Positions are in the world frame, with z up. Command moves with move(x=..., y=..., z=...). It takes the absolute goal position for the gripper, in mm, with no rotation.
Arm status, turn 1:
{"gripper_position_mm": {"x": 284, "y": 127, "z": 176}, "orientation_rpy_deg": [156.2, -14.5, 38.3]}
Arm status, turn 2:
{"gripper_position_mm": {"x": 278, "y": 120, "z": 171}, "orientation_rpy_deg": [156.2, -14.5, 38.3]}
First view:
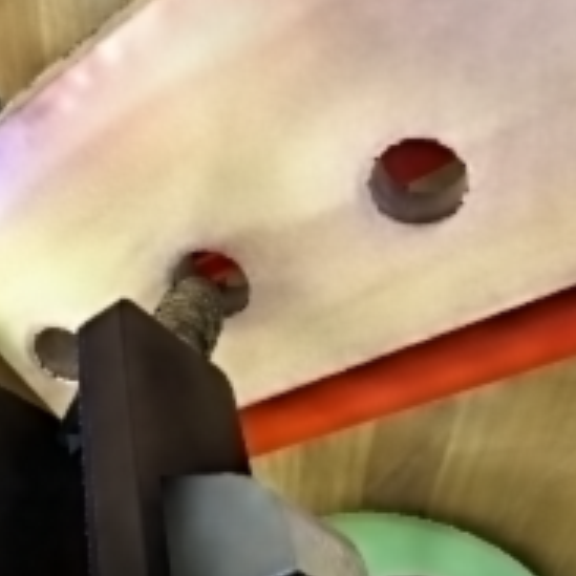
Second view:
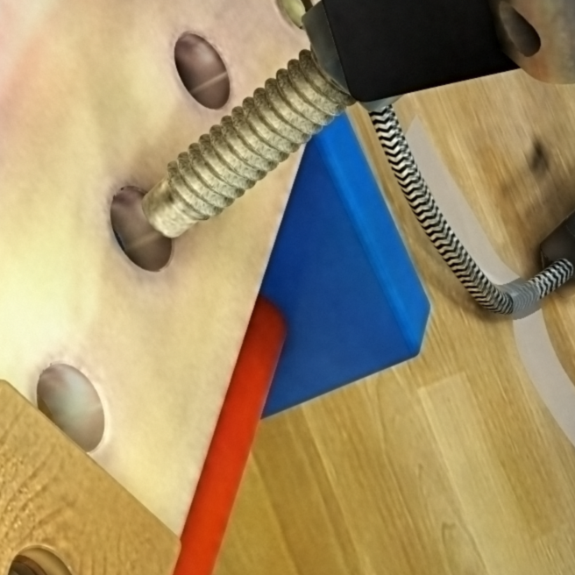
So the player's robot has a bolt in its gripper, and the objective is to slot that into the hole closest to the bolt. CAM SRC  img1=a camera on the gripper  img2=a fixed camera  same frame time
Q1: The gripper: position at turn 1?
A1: {"x": 284, "y": 127, "z": 176}
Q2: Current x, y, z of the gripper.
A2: {"x": 278, "y": 120, "z": 171}
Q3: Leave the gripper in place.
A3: move(x=278, y=120, z=171)
